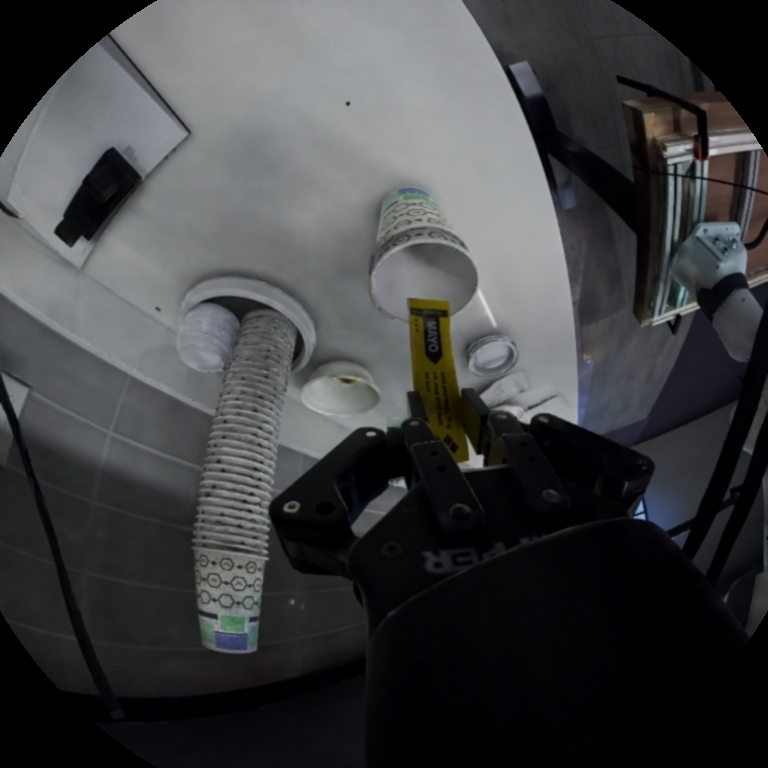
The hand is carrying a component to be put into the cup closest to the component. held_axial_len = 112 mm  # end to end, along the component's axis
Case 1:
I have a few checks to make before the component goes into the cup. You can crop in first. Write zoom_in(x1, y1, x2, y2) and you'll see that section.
zoom_in(230, 100, 600, 470)
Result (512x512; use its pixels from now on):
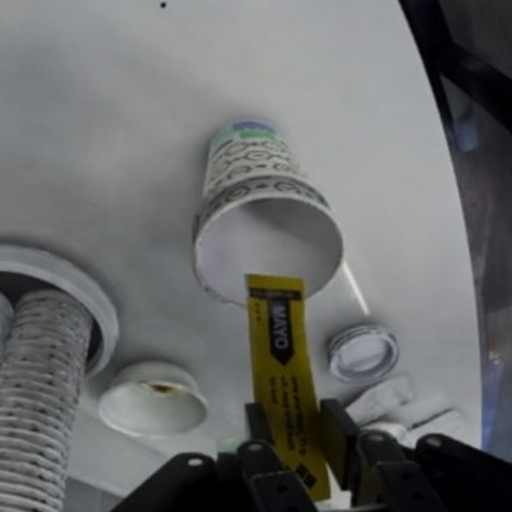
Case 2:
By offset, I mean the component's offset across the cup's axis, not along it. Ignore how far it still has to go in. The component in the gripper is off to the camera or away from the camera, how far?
To the camera, 17 mm.
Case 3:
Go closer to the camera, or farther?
Farther.
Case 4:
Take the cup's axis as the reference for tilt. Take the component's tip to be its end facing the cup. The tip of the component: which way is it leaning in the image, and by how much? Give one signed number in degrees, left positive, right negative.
-3°
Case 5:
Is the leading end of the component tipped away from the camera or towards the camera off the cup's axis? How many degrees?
Towards, 8°
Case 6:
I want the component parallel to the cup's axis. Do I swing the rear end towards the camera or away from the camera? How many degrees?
Towards, 8°
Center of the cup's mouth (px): (270, 258)
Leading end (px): (273, 275)
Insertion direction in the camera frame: [-0.04, -0.85, 0.52]
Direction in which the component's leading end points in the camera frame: [-0.03, -0.92, 0.39]
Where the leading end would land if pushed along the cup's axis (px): (265, 236)
